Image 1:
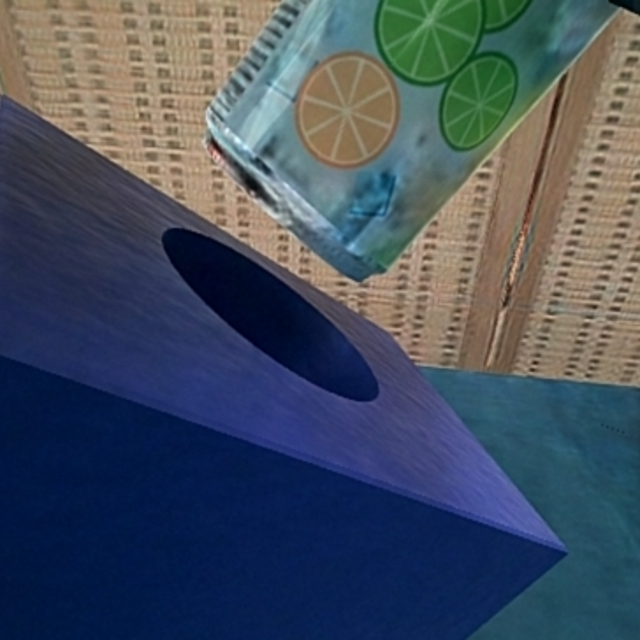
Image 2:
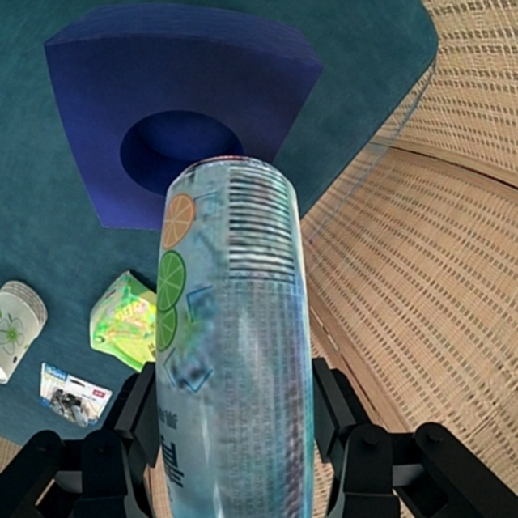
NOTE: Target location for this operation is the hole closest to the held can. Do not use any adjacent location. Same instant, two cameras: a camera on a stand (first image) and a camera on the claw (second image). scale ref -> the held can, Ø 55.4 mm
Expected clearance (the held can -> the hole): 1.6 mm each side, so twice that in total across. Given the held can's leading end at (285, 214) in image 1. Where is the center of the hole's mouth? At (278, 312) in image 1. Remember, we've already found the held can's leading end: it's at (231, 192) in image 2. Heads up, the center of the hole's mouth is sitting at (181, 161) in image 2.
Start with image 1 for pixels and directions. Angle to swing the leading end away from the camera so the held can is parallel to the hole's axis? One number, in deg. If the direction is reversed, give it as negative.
2

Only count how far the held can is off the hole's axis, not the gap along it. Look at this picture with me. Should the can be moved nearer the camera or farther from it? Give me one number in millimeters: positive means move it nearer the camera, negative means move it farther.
+21 mm

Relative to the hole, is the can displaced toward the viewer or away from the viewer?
Away from the viewer

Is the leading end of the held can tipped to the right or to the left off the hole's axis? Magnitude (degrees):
3 degrees left
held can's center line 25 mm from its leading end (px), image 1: (354, 128)
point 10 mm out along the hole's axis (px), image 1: (305, 276)
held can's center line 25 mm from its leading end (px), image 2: (231, 245)
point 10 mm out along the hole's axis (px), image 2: (178, 178)
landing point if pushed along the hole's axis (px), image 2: (231, 167)
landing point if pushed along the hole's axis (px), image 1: (250, 264)

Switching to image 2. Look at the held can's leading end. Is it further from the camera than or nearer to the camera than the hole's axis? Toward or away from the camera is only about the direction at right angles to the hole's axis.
further
